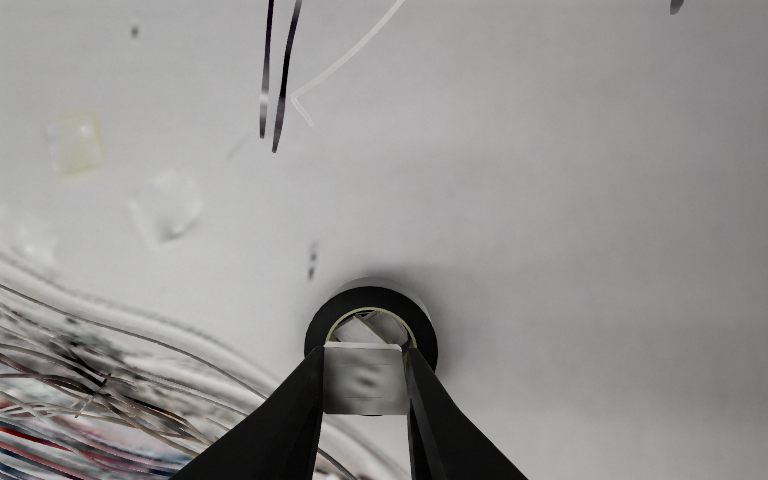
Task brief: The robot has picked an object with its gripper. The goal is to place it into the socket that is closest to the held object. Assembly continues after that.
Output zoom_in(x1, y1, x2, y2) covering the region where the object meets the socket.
zoom_in(270, 240, 450, 420)
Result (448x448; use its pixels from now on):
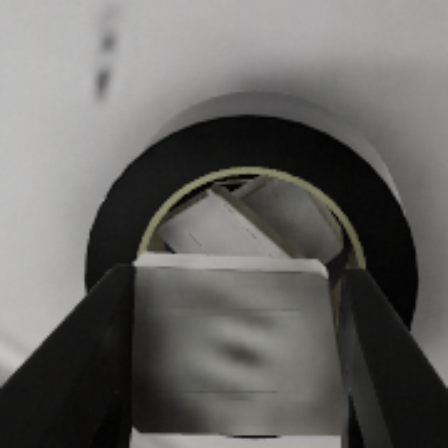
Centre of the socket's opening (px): [250, 281]
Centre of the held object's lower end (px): [240, 330]
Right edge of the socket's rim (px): [359, 298]
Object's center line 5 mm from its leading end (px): [239, 341]
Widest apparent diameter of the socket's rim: 218 px
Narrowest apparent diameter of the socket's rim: 209 px
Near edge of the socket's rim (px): [267, 174]
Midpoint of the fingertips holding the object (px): [240, 301]
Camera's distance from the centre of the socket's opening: 13.9 cm
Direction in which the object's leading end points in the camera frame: [-0.01, 0.13, 0.99]
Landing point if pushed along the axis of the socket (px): [253, 255]
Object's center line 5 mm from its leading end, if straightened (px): [237, 349]
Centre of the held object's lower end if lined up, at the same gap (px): [237, 361]

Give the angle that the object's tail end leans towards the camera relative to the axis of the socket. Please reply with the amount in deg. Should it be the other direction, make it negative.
+12

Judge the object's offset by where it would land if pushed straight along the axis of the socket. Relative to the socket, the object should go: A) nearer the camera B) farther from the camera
B
